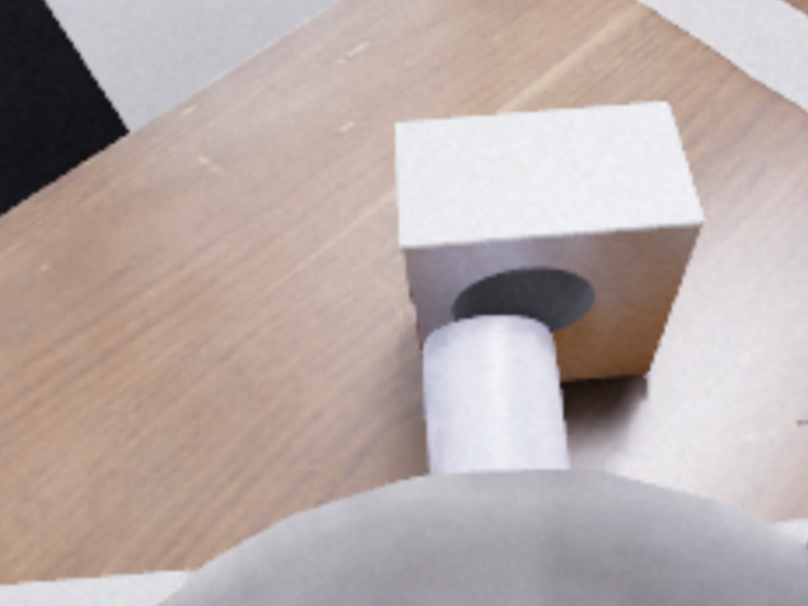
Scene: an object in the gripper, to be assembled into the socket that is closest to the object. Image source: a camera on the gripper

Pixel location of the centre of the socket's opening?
[523, 305]

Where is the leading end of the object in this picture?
[487, 340]

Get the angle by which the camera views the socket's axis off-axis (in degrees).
56°

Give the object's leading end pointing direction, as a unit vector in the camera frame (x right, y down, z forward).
[-0.09, -0.90, 0.42]

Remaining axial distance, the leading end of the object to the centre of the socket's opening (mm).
4.2 mm

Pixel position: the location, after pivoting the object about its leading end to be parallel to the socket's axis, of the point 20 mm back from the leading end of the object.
[494, 406]

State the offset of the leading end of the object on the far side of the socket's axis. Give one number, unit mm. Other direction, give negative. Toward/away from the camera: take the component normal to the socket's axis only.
8.3

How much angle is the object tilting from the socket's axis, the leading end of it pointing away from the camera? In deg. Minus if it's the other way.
-5

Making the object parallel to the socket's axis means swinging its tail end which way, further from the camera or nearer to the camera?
nearer

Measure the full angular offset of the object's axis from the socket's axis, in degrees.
5°
